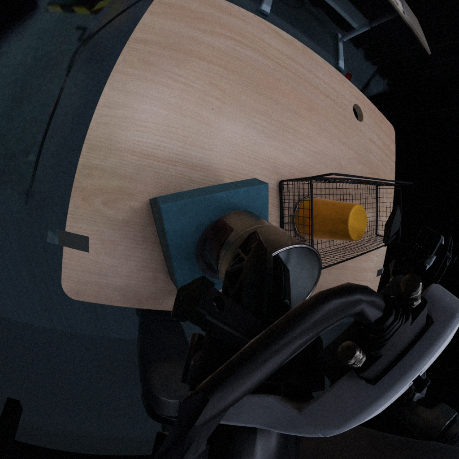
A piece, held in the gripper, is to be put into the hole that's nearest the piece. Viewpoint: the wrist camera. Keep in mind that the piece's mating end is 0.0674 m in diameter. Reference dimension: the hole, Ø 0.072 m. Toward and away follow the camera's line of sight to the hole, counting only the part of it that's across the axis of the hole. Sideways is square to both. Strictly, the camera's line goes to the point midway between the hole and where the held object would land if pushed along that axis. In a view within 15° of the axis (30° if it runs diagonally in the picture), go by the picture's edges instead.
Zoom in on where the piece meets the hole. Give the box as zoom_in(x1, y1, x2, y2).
zoom_in(130, 150, 290, 310)
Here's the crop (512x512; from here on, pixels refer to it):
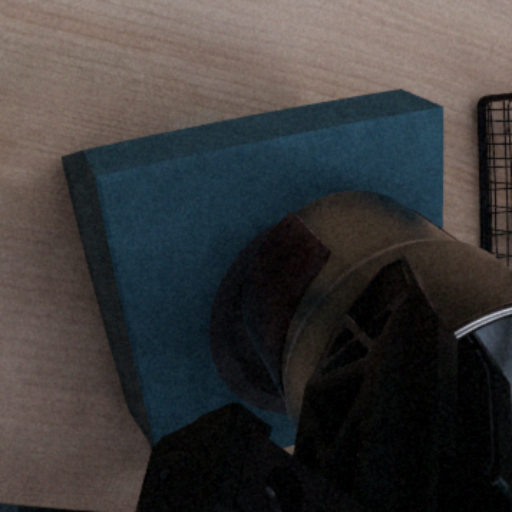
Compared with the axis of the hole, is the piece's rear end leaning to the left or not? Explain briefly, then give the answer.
Leading end at (339, 283)
10 mm back along its center line: (352, 298)
If it were straight, that would be at (353, 297)
The difference has a component of 1.2 px to the left
At about 3.27 px/mm, that's 1.2 / 3.27 = 0.4 mm
Its rear end leans asin(0.4 / 10) = 2° that way, so its leading end points to the right
Answer: yes
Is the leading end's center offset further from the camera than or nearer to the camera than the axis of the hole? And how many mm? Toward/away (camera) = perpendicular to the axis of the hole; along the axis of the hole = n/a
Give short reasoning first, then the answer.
Leading end at (339, 283), hole at (325, 314)
Gap along the axis ≈ 18.9 mm
Pushed straight in, it lands at (314, 259)
Its miss has a component of 47.4 px nearer to the camera
Scale that way ≈ 2.31 px/mm
Offset = 47.4 / 2.31 = 20.5 mm
Answer: nearer, 20.5 mm
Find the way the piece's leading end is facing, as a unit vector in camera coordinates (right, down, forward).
[-0.39, -0.43, 0.82]
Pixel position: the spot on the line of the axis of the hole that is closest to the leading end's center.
(348, 341)
